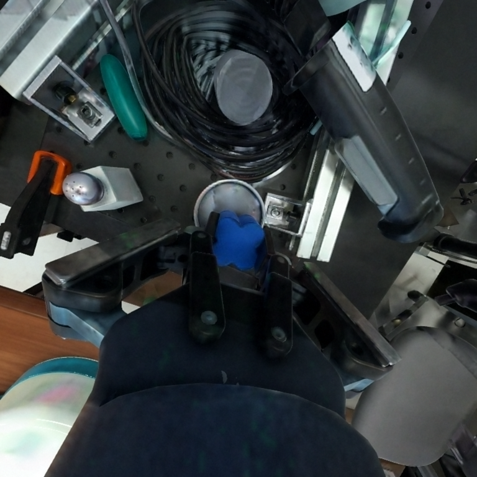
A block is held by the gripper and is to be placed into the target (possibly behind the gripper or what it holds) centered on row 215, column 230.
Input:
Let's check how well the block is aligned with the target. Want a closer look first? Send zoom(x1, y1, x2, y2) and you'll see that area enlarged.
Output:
zoom(160, 140, 320, 300)
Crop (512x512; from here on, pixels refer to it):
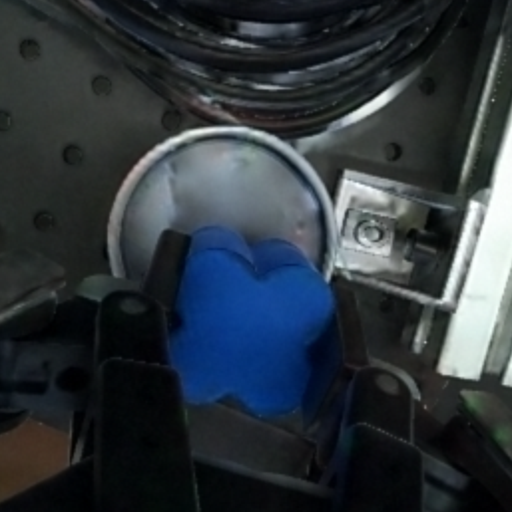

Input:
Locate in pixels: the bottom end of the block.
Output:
[237, 295]

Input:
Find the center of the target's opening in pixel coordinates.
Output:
[225, 243]

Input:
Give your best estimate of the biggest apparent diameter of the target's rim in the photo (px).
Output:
206 px

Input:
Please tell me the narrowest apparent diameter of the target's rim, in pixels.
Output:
202 px

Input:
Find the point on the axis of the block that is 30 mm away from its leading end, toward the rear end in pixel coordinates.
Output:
[242, 324]

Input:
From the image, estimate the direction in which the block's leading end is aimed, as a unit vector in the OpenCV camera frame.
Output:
[-0.06, -0.26, 0.96]

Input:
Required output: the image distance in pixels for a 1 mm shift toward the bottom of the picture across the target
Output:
3.5

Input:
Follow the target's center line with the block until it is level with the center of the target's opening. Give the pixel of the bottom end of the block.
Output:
[236, 294]

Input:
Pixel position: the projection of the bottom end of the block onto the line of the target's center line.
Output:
[225, 244]

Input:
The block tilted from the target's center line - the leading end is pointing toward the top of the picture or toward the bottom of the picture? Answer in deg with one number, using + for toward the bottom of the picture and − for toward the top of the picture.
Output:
-0.8

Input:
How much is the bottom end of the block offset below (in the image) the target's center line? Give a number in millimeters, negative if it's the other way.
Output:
15

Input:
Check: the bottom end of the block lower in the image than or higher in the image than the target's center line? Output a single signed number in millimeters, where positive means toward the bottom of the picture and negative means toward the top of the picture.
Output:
15

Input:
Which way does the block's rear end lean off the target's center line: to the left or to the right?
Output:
Left

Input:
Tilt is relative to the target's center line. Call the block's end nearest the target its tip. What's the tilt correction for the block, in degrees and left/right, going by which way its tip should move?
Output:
2.9° left
